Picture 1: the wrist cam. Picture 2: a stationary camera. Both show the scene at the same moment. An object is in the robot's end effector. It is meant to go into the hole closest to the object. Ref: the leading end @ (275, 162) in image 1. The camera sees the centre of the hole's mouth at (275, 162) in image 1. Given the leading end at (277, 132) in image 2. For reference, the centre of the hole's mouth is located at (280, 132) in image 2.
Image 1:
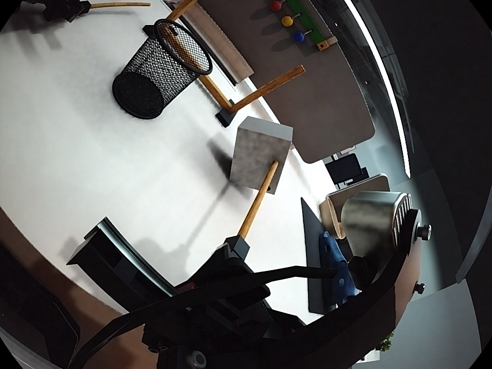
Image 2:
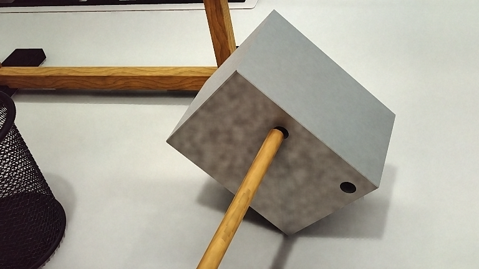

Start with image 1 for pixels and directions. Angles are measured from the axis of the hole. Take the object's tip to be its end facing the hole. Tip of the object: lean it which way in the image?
Left

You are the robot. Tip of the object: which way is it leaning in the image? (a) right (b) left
a

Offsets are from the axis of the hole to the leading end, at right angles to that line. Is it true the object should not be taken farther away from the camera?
No

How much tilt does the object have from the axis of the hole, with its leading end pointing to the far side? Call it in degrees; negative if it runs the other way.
1
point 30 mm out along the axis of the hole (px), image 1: (272, 173)
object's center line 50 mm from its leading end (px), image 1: (267, 179)
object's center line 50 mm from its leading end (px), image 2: (239, 205)
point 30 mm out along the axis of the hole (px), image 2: (262, 172)
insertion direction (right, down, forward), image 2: [0.34, -0.64, 0.69]
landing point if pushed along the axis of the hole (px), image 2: (278, 130)
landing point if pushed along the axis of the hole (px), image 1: (275, 161)
